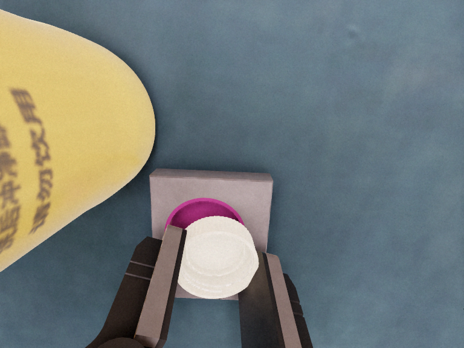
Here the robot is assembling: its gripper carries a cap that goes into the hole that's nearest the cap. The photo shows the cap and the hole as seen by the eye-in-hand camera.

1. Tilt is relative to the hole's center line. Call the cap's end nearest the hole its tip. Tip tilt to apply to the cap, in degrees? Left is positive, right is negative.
-6°

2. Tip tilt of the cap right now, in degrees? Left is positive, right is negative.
+6°

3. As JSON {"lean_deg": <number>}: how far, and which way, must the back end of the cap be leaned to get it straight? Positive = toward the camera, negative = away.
{"lean_deg": 5}

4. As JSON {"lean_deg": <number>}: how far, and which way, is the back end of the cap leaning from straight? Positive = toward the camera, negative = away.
{"lean_deg": -5}

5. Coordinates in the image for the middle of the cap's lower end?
[215, 247]

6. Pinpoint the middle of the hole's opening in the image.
[205, 235]

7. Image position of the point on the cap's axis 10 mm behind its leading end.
[216, 265]

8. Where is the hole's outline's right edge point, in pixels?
[241, 241]

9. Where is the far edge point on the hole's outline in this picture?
[200, 267]

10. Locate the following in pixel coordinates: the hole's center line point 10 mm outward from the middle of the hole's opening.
[202, 249]

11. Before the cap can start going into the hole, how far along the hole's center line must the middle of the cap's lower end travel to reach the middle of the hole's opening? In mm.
7.3 mm

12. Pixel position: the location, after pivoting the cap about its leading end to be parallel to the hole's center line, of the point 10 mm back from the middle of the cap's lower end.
[213, 263]

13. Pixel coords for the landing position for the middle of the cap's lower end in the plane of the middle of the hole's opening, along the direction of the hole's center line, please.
[216, 237]
